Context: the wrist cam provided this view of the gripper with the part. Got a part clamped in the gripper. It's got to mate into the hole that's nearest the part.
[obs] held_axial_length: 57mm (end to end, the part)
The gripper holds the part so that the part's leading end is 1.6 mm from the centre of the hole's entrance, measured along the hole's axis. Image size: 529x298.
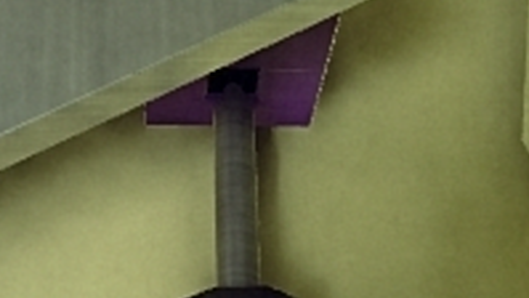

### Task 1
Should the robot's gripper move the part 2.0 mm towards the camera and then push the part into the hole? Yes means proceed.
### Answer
No. That move goes the wrong way. Shift the part 2.0 mm away from the camera. Then guide it straight in.
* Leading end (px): (232, 85)
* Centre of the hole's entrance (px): (233, 83)
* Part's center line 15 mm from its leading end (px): (235, 195)
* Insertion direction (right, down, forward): [0.02, -0.93, 0.38]
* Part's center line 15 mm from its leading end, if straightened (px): (233, 195)
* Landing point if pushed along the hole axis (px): (232, 75)
